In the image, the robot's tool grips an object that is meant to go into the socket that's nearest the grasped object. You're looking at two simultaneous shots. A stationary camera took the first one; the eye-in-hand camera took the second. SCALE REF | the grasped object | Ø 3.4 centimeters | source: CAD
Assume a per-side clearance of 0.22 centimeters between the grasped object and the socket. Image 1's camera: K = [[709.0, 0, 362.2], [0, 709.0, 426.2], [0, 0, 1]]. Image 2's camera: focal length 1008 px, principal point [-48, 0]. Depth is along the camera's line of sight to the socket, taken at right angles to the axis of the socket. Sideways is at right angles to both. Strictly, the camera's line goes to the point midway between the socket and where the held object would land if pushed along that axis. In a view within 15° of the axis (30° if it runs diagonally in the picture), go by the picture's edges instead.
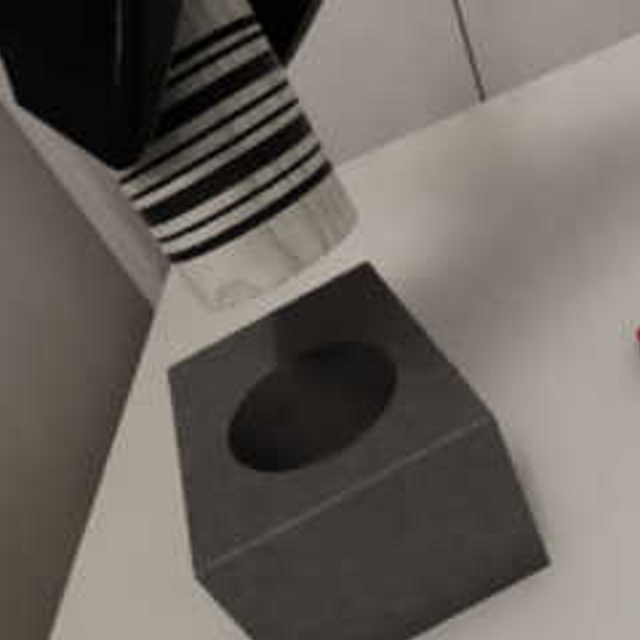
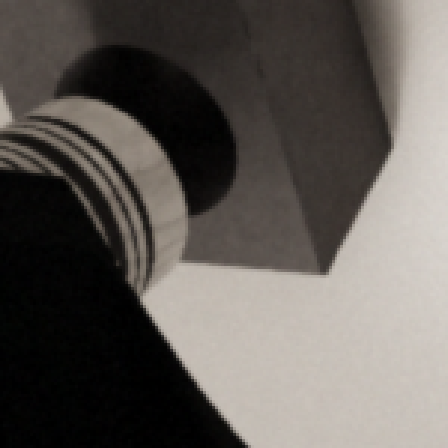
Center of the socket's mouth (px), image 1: [310, 401]
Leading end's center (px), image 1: [279, 260]
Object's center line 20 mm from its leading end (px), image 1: [220, 161]
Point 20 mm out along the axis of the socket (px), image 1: [265, 325]
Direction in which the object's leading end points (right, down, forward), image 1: [0.46, 0.77, 0.44]
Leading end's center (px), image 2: [97, 192]
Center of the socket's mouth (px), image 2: [140, 133]
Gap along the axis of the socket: 27.7 mm
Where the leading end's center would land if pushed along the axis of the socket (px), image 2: [169, 108]
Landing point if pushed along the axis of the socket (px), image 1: [338, 370]
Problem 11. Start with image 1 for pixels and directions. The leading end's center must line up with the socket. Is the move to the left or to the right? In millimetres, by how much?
Left, 8.3 mm
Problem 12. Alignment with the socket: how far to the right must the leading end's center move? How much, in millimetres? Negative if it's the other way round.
-8.3
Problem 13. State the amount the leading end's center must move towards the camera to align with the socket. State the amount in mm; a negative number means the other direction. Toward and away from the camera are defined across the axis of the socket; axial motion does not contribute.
5.1
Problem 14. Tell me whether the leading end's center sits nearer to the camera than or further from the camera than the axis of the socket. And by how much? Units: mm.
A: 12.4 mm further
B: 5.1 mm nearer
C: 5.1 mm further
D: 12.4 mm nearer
C
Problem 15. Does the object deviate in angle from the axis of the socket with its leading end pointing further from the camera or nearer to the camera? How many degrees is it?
Nearer, 11°
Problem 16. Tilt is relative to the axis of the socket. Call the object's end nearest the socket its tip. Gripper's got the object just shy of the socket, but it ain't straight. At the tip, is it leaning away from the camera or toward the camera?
Toward
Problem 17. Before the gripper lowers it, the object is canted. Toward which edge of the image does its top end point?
Left
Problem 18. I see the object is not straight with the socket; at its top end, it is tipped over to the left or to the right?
It is tipped to the left.
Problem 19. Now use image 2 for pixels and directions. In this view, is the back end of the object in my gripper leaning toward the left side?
Yes
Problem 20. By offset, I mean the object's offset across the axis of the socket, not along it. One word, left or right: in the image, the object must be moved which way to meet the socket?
left
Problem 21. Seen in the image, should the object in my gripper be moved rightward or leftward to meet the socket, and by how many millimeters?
Leftward, 1.0 mm
